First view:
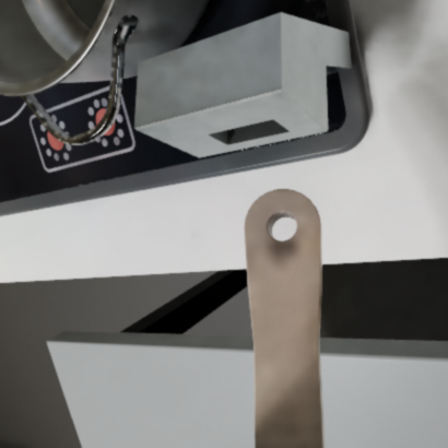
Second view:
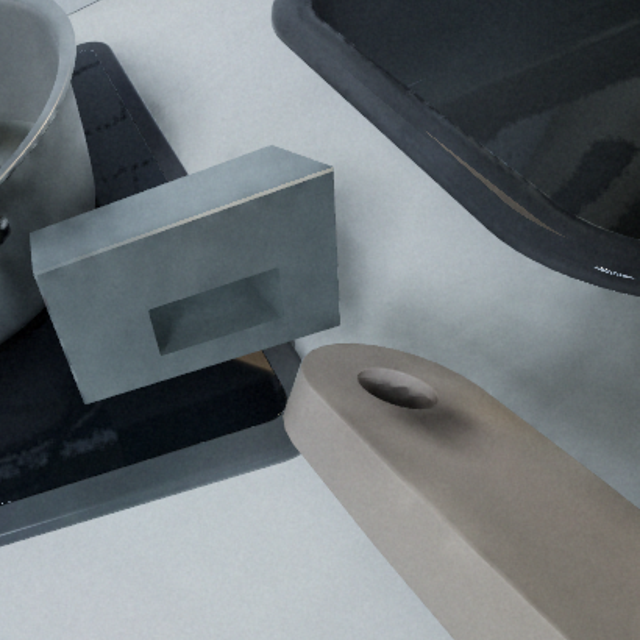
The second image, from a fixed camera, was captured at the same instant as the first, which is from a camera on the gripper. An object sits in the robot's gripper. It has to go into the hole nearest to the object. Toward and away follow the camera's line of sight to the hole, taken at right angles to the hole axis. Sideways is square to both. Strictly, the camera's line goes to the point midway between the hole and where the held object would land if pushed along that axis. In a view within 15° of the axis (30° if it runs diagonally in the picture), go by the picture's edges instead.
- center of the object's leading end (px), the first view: (283, 192)
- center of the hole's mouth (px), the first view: (248, 133)
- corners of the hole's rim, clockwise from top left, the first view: (207, 134), (273, 119), (290, 131), (227, 145)
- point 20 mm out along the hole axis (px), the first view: (248, 204)
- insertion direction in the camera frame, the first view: [-0.01, -0.98, 0.21]
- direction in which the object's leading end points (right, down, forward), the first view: [-0.03, -0.98, 0.20]
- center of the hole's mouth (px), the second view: (216, 313)
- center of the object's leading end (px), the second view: (335, 368)
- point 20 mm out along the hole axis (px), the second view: (273, 386)
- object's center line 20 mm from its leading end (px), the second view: (454, 485)
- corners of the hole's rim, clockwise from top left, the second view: (148, 310), (278, 266), (284, 317), (160, 356)
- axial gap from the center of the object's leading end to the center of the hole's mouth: 17.3 mm
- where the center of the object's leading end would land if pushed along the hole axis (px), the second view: (275, 309)
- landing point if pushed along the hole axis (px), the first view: (282, 130)

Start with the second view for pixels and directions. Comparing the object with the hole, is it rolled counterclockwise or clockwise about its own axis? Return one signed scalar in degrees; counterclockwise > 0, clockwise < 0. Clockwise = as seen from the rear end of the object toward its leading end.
-21

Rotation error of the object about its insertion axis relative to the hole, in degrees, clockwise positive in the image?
+21

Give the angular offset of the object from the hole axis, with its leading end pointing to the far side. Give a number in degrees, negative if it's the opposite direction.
-1

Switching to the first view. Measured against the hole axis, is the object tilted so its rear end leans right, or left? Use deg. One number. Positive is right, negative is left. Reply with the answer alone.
+1

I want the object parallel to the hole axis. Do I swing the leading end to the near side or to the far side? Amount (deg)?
0°
